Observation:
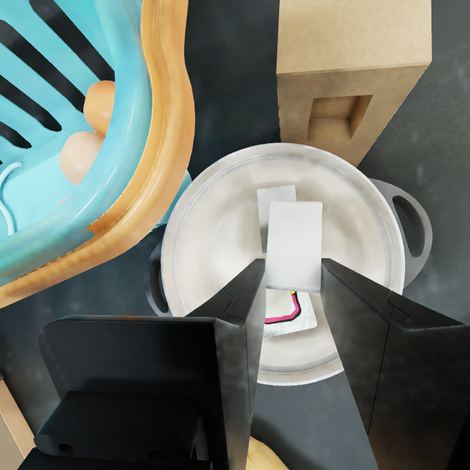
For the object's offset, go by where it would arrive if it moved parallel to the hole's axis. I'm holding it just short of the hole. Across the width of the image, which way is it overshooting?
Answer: To the left.

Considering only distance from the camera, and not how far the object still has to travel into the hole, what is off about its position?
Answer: It is too far from the camera

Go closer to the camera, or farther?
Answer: Closer.

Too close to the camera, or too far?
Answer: Too far.

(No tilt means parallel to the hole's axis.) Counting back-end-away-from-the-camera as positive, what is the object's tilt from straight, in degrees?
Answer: -5.6 degrees

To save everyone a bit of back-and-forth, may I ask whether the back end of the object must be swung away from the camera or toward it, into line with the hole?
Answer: Away
